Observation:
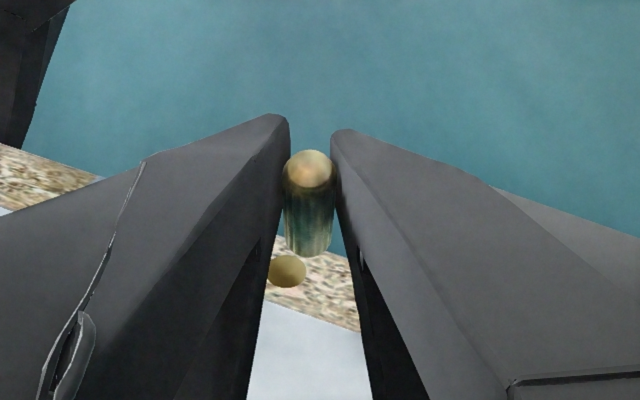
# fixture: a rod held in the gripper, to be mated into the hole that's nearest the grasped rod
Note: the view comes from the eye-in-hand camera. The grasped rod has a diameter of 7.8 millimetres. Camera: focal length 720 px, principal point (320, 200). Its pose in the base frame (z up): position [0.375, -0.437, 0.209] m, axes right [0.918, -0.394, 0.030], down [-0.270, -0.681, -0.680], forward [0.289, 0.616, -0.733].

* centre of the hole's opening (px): (285, 271)
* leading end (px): (307, 241)
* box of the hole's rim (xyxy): [265, 255, 306, 288]
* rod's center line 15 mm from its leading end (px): (308, 200)
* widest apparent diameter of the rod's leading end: 43 px
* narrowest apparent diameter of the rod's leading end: 39 px
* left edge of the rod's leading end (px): (286, 241)
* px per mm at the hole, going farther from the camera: 4.1
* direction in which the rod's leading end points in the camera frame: [-0.02, 0.46, 0.89]
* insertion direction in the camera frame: [-0.03, 0.68, 0.73]
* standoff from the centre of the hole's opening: 19.6 mm
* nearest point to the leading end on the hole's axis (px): (285, 203)
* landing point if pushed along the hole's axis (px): (306, 308)
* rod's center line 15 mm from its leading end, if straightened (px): (309, 178)
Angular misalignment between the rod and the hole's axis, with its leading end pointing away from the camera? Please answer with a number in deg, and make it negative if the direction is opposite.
15.5
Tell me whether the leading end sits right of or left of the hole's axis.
right
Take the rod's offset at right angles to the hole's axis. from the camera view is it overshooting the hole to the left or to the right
to the right
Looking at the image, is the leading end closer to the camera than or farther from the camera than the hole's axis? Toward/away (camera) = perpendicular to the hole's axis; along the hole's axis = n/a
closer
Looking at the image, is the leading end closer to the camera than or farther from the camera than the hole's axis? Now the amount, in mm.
8.6 mm closer
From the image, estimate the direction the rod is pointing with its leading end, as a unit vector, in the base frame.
[0.11, 0.24, -0.96]
